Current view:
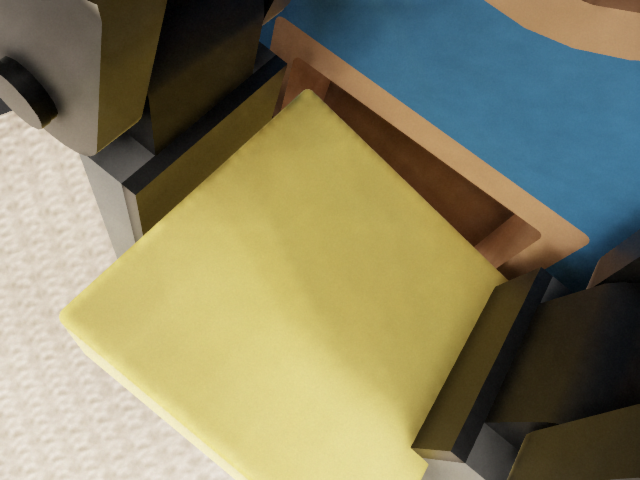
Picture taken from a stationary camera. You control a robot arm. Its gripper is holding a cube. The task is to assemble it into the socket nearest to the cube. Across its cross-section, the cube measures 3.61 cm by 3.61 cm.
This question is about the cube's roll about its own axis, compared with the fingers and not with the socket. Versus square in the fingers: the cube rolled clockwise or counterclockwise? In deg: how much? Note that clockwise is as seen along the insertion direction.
Clockwise, 8°
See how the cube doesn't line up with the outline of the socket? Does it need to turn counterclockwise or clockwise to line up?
counterclockwise
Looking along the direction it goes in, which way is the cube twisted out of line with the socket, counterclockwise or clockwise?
It's twisted 12° clockwise out of line.
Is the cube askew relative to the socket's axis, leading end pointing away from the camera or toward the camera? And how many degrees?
Toward, 2°
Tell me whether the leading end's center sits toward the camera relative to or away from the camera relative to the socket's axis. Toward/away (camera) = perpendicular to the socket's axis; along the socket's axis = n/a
Away
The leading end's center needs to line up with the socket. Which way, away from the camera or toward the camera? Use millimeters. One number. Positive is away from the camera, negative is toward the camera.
-2.1
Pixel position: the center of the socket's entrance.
(365, 216)
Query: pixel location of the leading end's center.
(351, 233)
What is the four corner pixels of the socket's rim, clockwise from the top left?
(294, 54), (544, 235), (412, 325), (256, 205)
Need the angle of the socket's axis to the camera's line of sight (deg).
54°
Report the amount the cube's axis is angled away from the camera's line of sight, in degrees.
59°
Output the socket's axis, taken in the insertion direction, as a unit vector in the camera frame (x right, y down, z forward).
[0.56, -0.66, 0.50]
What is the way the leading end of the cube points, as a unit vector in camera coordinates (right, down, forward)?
[0.56, -0.68, 0.47]
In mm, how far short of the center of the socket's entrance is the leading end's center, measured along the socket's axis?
2.6 mm
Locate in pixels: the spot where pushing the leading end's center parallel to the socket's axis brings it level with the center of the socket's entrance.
(360, 222)
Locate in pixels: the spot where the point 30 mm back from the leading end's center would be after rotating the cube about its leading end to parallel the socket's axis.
(224, 393)
